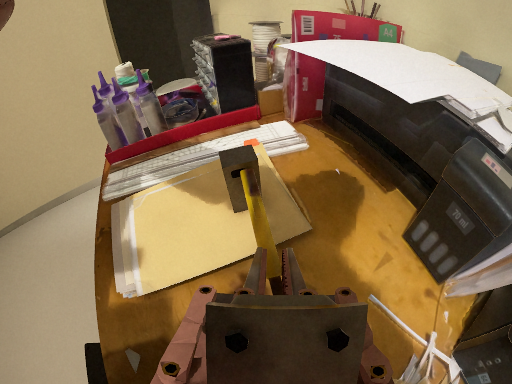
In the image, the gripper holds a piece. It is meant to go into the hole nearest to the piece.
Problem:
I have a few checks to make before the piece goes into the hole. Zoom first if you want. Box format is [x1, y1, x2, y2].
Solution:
[180, 130, 280, 230]
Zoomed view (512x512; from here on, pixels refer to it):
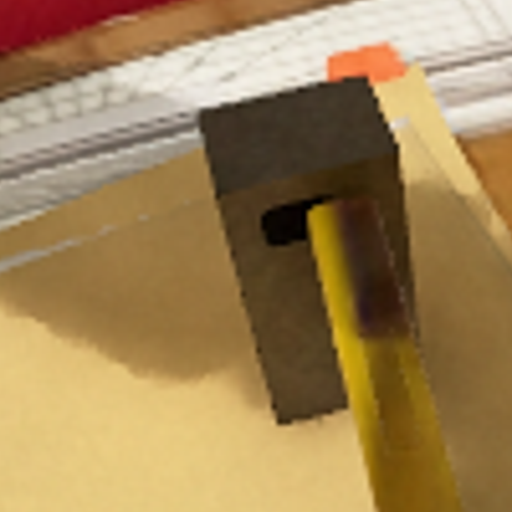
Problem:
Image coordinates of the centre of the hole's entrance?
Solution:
[300, 221]
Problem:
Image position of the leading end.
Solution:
[340, 208]
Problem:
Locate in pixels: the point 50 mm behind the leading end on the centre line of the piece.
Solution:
[394, 415]
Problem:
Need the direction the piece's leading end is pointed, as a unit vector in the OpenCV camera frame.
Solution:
[-0.21, -0.77, 0.61]
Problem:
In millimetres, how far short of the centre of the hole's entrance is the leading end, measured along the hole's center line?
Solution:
1 mm
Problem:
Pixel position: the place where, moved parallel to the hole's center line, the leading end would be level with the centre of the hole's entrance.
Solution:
[339, 205]
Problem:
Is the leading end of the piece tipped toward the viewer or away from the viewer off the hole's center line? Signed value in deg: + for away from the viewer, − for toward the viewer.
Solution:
-4
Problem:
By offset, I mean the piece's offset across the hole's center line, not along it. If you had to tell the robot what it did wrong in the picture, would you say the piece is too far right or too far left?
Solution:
I'd say it's too far right.
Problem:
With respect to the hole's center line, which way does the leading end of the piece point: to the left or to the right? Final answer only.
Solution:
right
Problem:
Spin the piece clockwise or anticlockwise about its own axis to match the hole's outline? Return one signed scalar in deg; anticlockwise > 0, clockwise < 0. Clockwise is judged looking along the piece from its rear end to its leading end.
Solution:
0
